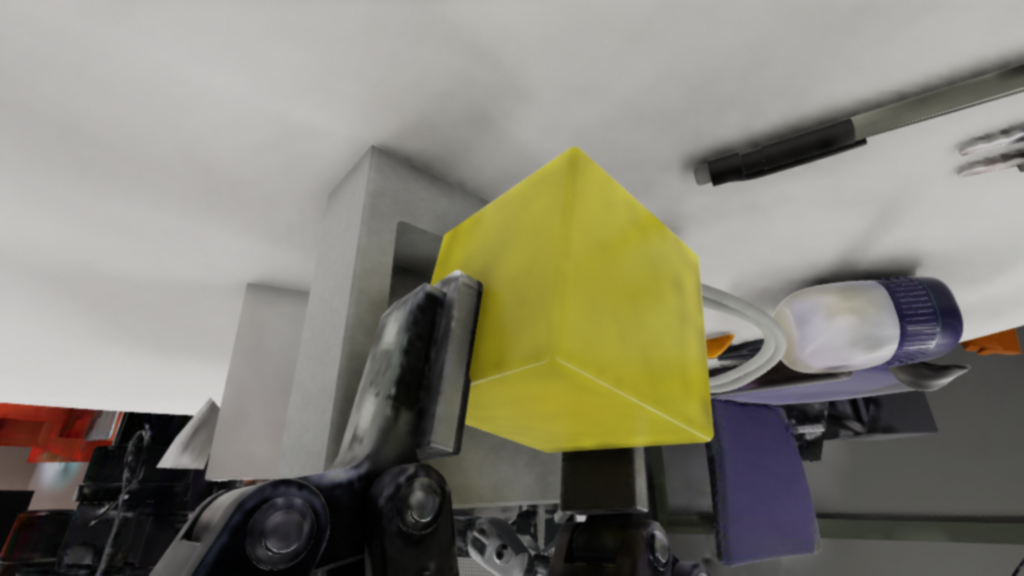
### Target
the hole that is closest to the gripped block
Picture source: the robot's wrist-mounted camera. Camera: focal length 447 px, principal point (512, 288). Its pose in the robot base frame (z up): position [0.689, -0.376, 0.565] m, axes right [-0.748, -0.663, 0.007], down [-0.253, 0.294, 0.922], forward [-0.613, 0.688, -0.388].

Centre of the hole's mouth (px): (461, 312)
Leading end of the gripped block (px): (494, 344)
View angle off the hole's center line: 39°
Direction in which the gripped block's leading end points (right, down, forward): [-0.66, 0.30, 0.69]
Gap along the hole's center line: 18.7 mm
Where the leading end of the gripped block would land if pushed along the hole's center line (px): (456, 356)

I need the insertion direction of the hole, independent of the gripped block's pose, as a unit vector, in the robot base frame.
[0.00, 1.00, 0.00]

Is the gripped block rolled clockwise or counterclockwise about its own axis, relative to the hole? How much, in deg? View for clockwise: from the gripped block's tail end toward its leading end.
Clockwise, 12°

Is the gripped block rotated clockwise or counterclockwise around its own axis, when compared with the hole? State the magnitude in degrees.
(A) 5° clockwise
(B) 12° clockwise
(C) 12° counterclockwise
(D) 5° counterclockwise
B

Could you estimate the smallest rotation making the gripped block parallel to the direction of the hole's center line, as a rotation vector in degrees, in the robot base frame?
[0, 0, 0]

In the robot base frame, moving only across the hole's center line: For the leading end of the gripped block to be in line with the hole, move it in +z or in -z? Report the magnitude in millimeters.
-z, 14.7 mm

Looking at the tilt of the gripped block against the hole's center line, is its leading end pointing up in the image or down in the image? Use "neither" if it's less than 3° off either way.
neither

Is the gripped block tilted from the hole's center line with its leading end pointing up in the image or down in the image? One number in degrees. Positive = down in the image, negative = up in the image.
0

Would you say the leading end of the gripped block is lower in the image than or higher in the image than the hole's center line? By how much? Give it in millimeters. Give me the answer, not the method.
Lower, 12.5 mm

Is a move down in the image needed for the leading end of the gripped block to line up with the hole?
No

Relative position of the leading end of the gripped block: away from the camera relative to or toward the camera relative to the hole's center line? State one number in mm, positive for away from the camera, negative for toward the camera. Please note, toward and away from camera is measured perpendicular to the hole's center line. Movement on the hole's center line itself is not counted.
-7.8

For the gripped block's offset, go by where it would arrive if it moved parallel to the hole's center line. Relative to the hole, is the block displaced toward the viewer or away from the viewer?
Toward the viewer

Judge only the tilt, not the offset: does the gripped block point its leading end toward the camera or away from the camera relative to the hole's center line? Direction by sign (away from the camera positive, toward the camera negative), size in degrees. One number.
0

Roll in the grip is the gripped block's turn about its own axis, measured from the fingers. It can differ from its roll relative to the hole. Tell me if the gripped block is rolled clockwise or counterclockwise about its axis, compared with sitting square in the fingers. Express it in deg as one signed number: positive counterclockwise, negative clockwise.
-1
